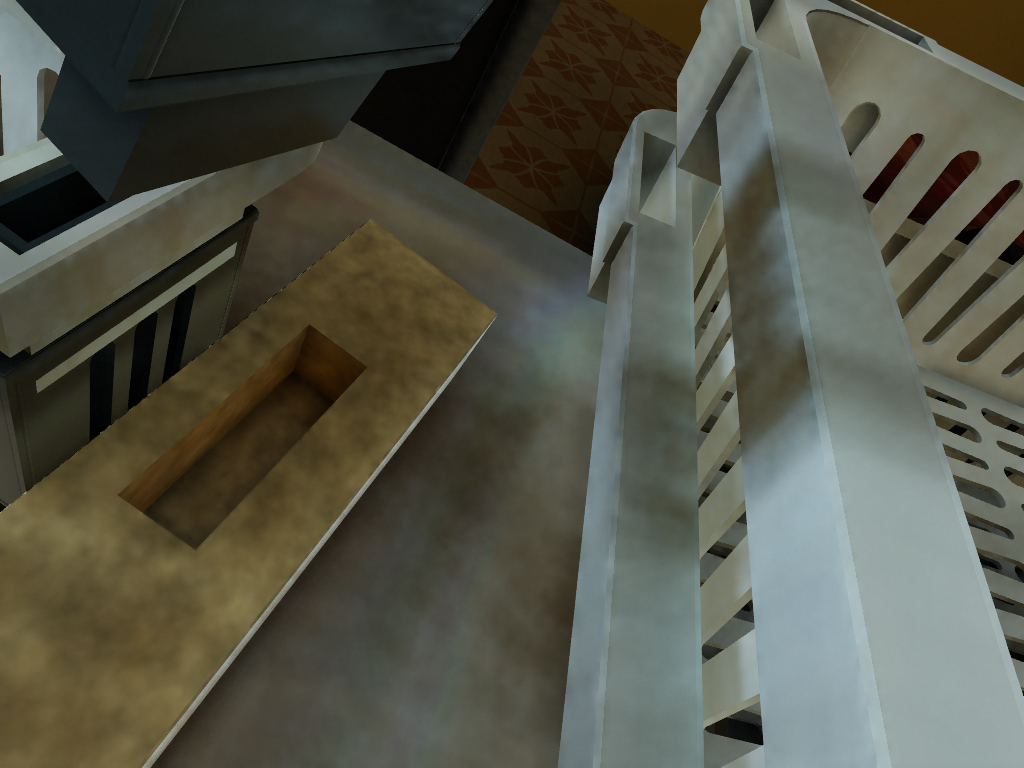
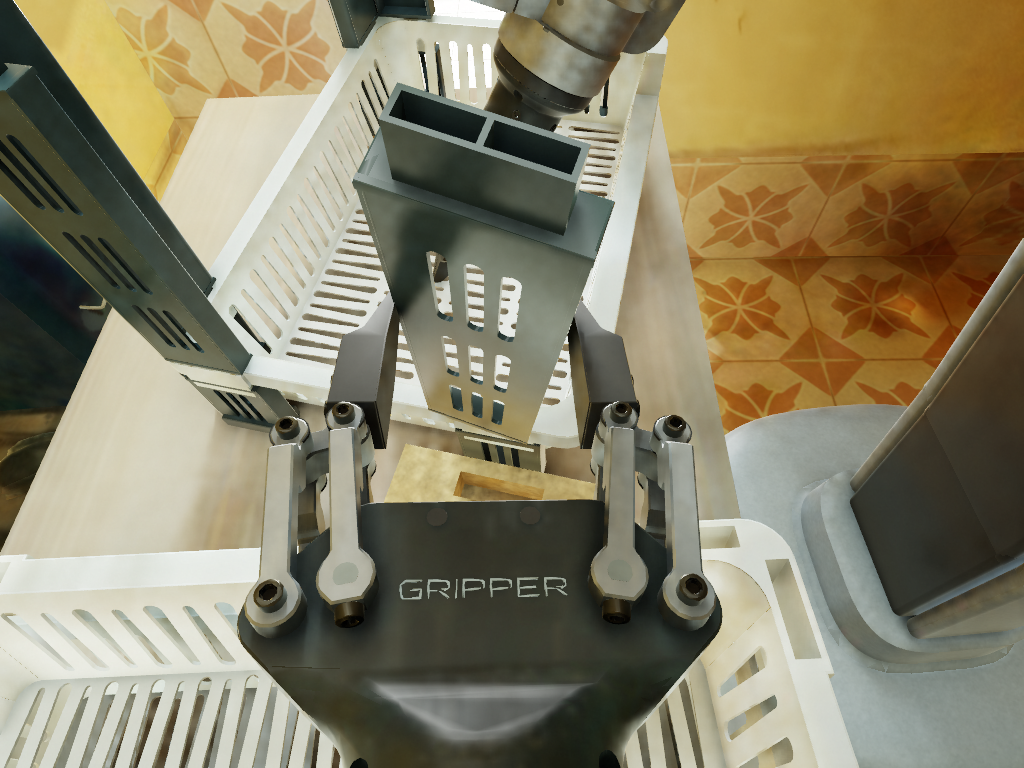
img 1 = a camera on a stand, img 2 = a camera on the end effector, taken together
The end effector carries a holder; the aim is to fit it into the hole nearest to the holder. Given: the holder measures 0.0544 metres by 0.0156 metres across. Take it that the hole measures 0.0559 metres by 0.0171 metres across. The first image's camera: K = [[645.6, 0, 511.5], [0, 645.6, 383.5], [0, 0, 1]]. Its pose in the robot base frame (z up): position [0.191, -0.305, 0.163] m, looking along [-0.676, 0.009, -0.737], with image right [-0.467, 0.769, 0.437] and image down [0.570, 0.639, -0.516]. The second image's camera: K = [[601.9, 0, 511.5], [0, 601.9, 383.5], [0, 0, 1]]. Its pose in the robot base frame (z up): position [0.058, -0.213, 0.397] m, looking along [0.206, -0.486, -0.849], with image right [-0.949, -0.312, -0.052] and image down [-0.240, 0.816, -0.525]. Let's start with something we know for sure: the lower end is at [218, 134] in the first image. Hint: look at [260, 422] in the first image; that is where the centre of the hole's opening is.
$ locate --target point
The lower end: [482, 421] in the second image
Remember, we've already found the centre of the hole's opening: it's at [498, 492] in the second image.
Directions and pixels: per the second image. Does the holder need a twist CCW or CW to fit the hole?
It needs a 5° twist CCW.

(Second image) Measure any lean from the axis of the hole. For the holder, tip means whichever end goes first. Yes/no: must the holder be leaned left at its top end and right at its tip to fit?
yes

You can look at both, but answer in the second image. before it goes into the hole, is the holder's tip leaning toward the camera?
no

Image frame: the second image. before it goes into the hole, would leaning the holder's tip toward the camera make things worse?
no

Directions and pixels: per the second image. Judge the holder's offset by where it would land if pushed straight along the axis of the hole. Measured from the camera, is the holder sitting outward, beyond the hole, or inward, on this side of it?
Outward

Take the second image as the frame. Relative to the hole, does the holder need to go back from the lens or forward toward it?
Forward toward the lens, 14.7 mm.

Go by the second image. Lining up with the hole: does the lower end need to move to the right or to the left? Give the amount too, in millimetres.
Right, 1.5 mm
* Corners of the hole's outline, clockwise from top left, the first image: [117, 495], [309, 324], [367, 367], [195, 550]
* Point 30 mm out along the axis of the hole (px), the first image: [285, 341]
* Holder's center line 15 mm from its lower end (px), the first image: [272, 39]
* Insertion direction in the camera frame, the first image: [-0.44, 0.52, 0.74]
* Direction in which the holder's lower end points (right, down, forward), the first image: [-0.66, 0.46, 0.59]
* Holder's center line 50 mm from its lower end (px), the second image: [482, 397]
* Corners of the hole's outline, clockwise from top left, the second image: [460, 471], [544, 489], [538, 514], [452, 495]
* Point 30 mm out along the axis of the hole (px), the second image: [495, 473]
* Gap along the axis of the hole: 69.2 mm
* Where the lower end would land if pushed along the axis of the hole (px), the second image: [492, 471]
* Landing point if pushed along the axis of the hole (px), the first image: [183, 409]
